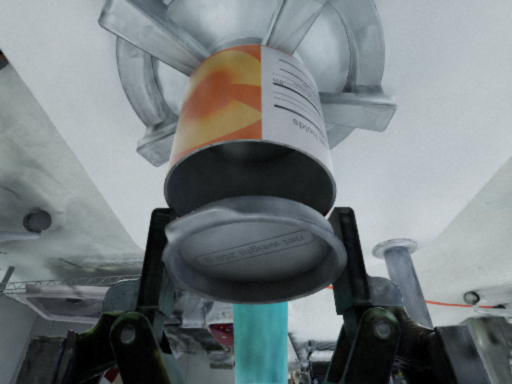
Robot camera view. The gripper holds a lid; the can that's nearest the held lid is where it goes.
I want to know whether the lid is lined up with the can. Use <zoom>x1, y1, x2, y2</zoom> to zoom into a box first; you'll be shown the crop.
<zoom>80, 10, 390, 320</zoom>
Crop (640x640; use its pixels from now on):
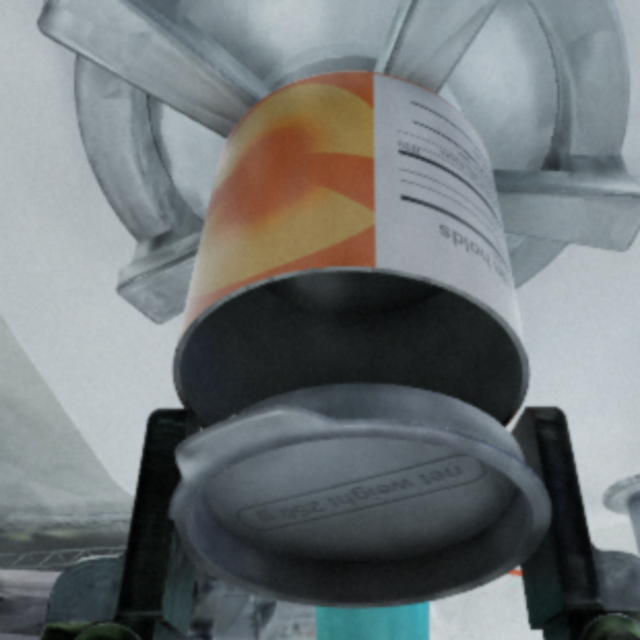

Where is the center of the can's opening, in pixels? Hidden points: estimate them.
(351, 393)

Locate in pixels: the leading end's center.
(360, 488)

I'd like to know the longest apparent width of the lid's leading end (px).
332 px

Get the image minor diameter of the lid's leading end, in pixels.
176 px

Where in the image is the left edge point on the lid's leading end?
(196, 489)

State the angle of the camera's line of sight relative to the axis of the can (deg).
55 degrees

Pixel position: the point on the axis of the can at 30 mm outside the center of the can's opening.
(349, 548)

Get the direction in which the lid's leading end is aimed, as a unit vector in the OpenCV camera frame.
[-0.01, -0.76, 0.66]

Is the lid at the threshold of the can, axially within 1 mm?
no

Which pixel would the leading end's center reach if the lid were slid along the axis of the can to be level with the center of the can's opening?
(360, 424)

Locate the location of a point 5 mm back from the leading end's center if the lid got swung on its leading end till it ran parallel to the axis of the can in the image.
(360, 513)

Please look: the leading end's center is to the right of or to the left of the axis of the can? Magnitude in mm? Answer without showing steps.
right, 2 mm

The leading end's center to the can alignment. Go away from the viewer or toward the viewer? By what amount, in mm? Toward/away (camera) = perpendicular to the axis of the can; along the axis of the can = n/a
toward, 11 mm

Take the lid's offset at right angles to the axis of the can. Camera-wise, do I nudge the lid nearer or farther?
nearer

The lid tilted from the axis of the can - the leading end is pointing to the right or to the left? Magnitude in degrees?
left, 1 degree

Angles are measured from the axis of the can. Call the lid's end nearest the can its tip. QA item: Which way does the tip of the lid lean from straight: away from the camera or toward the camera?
The tip leans 4° away from the camera.

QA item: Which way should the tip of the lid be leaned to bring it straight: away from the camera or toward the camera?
The tip should be leaned 4° toward the camera.
